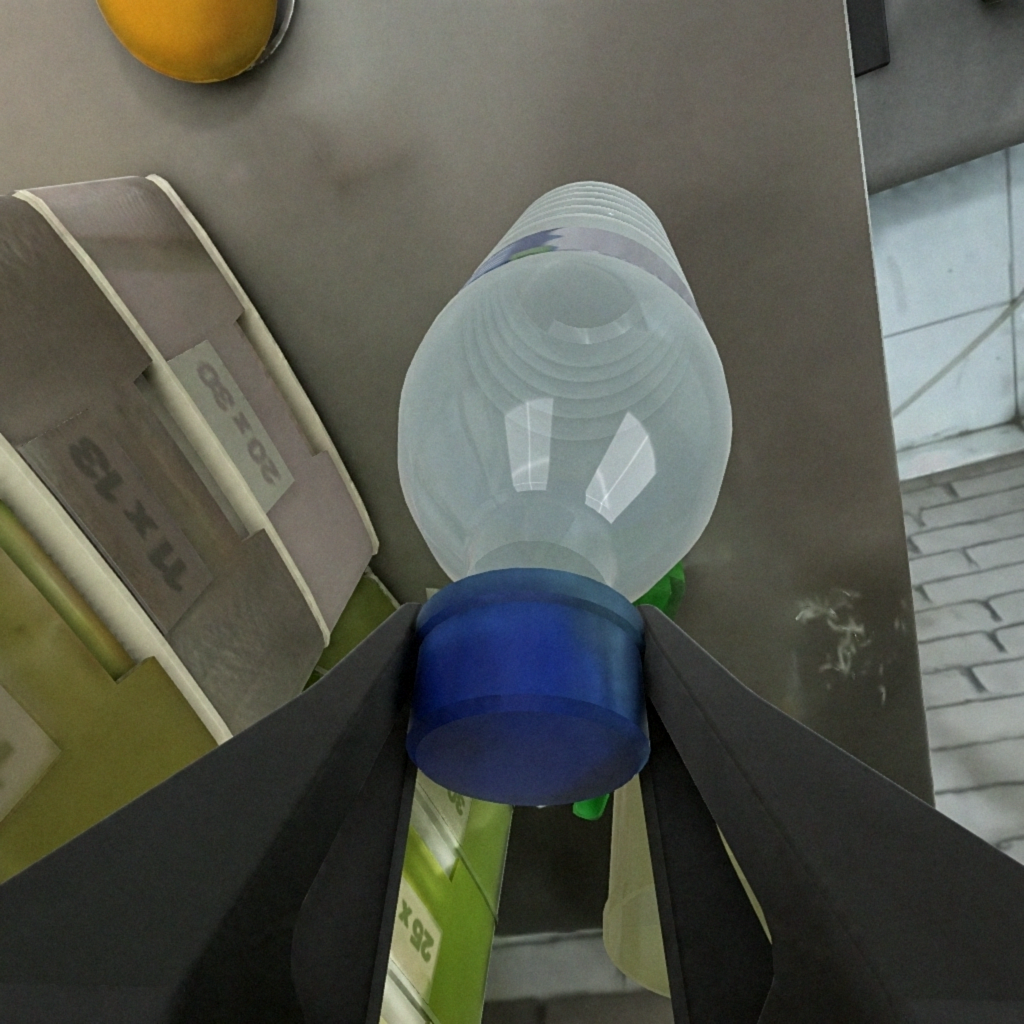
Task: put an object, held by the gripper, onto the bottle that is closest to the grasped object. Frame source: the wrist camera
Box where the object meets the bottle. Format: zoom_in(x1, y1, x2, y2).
zoom_in(260, 410, 680, 830)
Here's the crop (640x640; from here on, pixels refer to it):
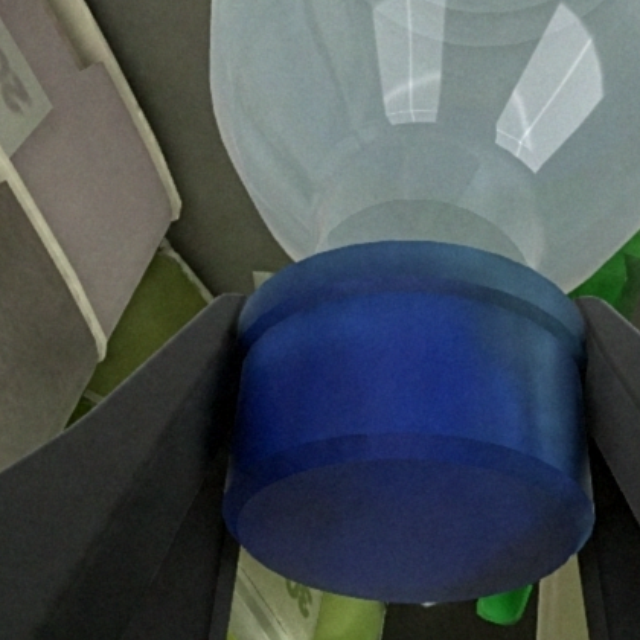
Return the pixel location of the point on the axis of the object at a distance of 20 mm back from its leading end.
(406, 539)
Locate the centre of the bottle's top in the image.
(420, 295)
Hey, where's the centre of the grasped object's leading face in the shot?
(410, 347)
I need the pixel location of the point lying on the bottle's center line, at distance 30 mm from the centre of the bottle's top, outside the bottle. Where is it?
(391, 496)
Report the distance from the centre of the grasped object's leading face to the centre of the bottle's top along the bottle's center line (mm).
13 mm
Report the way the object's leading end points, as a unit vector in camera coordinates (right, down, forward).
[0.03, -0.73, 0.68]
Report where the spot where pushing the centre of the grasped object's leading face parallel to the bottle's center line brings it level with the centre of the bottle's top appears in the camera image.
(422, 270)
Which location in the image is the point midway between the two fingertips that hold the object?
(409, 341)
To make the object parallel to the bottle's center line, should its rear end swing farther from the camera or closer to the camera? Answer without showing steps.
closer
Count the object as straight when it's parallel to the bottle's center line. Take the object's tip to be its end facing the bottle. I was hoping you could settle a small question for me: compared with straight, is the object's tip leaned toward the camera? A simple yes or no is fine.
Yes
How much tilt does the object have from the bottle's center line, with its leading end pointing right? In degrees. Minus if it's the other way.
-6.3
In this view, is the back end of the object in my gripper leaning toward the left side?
No
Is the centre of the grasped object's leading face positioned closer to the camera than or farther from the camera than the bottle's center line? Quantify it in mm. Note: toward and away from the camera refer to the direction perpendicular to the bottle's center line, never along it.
closer, 4 mm
